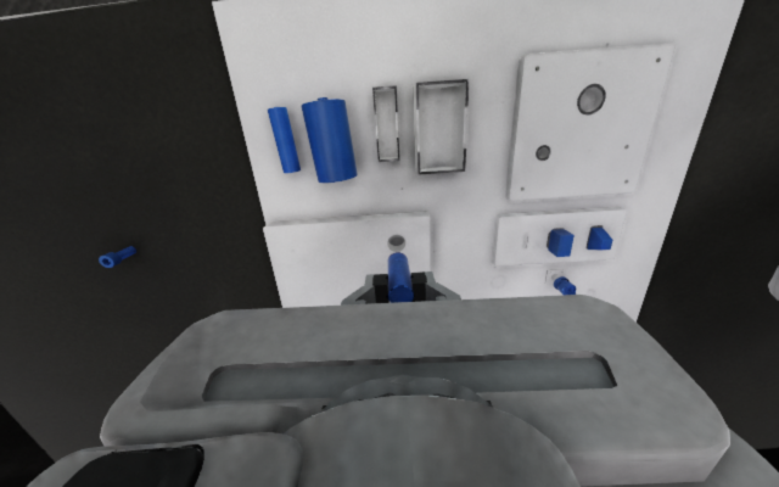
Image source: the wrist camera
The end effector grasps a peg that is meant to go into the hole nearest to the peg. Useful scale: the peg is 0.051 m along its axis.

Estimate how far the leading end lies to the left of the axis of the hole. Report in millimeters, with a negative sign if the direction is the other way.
0.3

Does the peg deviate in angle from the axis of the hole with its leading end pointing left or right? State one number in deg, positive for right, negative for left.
0

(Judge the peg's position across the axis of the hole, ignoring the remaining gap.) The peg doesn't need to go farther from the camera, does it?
Yes, it does.

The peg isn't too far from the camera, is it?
No, it isn't.
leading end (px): (397, 261)
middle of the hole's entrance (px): (396, 243)
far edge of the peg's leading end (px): (398, 270)
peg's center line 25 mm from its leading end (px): (399, 276)
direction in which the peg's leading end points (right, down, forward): [-0.01, -0.37, 0.93]
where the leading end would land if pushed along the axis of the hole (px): (396, 241)
